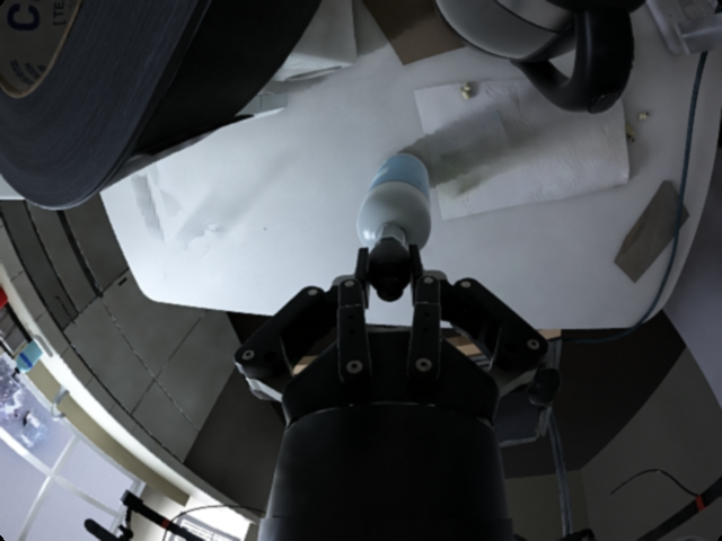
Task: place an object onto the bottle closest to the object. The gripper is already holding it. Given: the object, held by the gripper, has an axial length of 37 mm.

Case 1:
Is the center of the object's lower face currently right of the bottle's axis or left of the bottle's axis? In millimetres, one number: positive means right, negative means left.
+1.3

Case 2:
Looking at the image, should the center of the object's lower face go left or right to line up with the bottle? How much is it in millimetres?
Left, 1.3 mm

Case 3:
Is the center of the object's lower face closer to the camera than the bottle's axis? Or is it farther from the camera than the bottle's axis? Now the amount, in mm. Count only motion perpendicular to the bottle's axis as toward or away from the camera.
Closer, 4.9 mm

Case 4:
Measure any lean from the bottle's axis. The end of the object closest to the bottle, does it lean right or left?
It leans left.

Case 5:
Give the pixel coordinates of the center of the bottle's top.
(389, 248)

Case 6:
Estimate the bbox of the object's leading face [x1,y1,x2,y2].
[368, 240, 409, 276]

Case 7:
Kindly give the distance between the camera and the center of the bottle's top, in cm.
22.6 cm

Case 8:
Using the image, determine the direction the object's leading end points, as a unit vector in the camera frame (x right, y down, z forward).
[0.06, -0.56, 0.83]

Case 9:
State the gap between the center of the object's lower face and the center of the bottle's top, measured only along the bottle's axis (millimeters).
23.1 mm

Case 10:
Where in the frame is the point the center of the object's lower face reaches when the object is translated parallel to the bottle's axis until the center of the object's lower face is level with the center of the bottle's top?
(392, 242)

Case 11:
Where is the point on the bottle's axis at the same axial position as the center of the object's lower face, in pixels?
(386, 264)

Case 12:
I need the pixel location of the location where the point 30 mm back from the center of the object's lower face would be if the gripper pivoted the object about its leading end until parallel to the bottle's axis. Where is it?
(384, 285)
